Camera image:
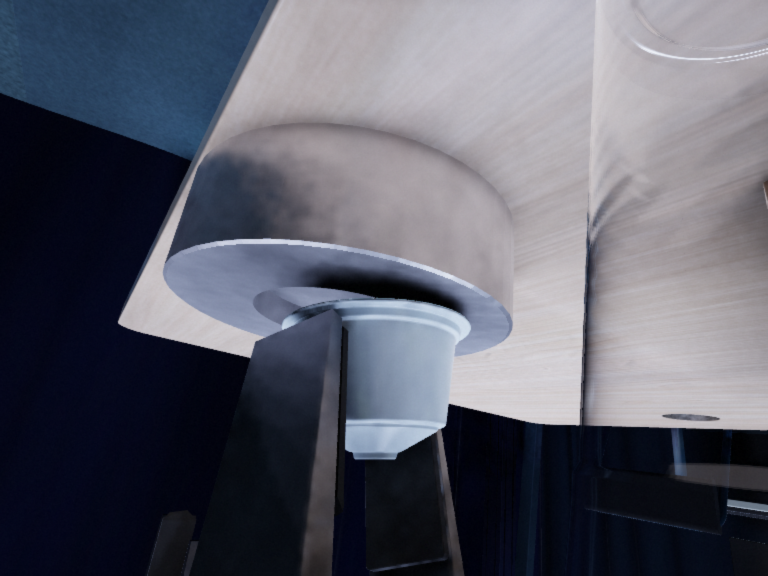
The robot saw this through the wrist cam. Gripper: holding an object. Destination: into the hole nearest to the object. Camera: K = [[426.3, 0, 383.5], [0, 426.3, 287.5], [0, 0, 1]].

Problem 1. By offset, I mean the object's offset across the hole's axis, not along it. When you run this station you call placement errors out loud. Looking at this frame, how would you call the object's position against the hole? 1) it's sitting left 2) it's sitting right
2
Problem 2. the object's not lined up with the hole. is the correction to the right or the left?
to the left
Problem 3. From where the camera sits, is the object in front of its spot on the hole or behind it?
in front
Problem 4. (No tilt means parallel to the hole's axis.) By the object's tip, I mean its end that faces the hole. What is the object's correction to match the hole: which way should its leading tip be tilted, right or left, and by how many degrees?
Right, 7 degrees
